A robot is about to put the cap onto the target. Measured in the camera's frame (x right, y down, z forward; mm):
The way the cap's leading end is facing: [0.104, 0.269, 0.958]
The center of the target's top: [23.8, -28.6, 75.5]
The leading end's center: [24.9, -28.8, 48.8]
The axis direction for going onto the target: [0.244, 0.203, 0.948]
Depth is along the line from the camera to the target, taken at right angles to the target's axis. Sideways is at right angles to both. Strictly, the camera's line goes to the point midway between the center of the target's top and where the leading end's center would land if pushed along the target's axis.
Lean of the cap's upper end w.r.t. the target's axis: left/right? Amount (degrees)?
right, 7 degrees
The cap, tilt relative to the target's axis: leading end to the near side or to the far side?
near side
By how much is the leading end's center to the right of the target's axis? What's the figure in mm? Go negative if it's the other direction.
+9
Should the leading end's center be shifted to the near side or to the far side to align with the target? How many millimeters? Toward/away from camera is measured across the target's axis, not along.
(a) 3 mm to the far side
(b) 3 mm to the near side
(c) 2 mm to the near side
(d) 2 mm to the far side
a
